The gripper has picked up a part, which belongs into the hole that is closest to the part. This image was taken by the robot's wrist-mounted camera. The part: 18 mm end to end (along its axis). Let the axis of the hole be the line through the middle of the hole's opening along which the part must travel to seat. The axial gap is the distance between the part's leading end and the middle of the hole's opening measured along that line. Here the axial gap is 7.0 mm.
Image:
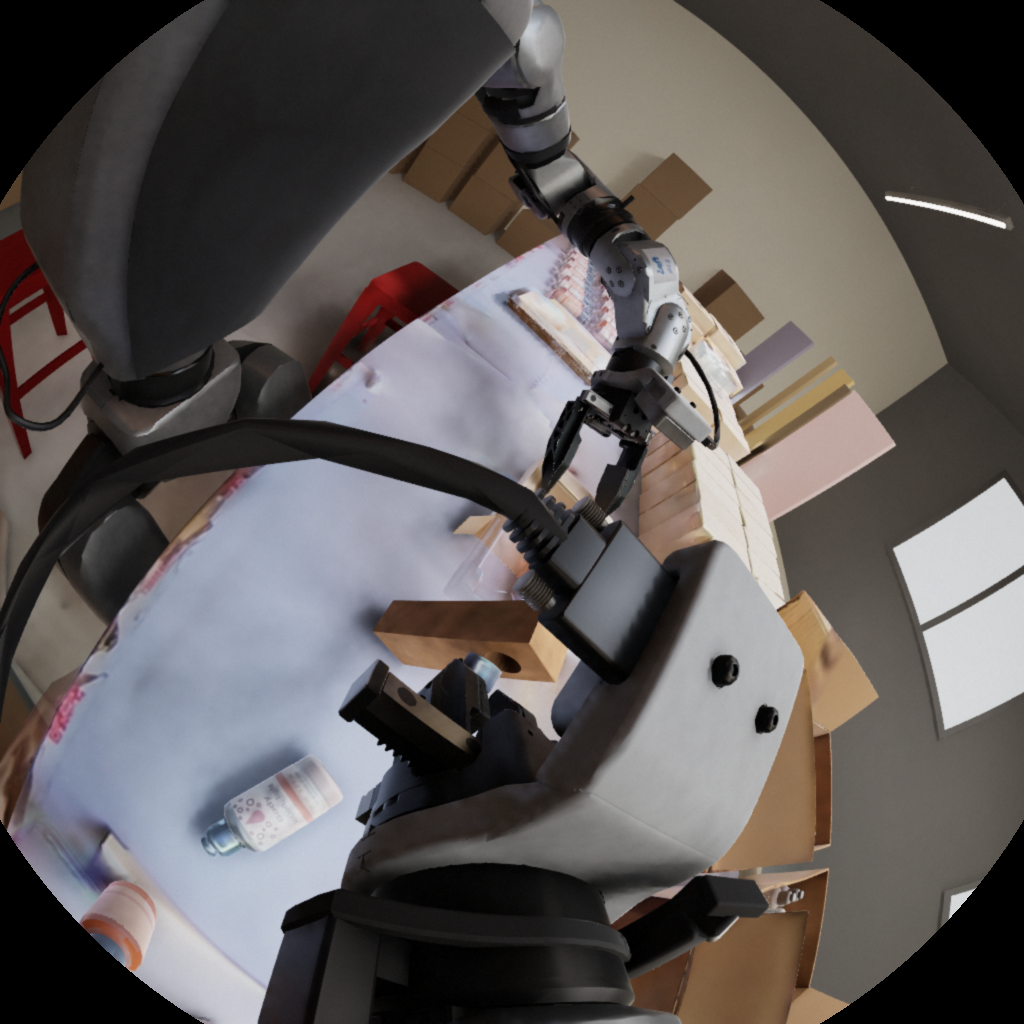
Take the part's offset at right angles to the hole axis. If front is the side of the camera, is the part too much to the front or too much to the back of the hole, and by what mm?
Too much to the front, 6.5 mm.
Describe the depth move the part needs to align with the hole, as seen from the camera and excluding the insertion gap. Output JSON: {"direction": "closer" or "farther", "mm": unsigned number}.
{"direction": "farther", "mm": 6.5}
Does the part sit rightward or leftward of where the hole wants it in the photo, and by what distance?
Leftward, 7.5 mm
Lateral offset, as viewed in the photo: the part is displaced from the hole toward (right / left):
Left
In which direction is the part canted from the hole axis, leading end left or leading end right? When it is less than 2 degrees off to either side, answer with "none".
right
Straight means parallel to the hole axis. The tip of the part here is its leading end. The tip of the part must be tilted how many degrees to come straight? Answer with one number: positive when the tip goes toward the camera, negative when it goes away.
-13°
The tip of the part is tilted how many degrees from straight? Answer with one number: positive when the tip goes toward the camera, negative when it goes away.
+13°
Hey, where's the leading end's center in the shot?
x=485, y=662
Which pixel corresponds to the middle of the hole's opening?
x=503, y=662
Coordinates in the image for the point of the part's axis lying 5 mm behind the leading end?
x=479, y=672
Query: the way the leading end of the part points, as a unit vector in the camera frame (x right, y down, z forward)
[0.49, -0.70, 0.52]
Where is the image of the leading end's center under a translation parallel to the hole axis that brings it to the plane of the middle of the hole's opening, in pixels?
x=491, y=650
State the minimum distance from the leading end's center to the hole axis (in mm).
9.9
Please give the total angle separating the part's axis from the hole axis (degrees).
15
